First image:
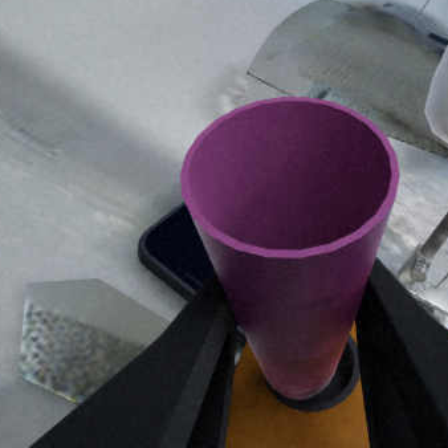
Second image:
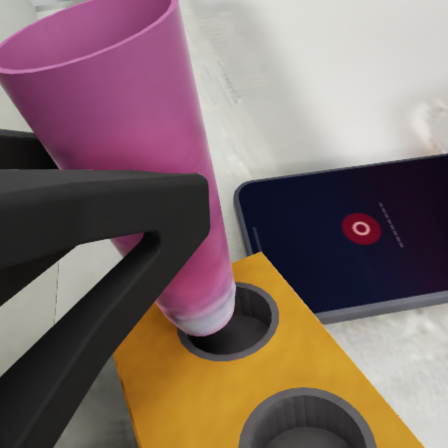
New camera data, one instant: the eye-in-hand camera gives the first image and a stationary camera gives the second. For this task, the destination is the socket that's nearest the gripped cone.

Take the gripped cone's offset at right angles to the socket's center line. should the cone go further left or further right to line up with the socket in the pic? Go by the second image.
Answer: further right
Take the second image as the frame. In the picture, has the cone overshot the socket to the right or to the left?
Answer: It has overshot to the left.
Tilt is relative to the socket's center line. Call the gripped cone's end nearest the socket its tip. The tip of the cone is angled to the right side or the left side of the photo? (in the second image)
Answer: It is angled to the right side.
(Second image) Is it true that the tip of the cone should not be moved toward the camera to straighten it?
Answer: No
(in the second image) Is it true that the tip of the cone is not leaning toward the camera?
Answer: Yes
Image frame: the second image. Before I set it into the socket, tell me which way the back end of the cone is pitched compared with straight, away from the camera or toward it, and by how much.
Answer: Toward the camera by 6°
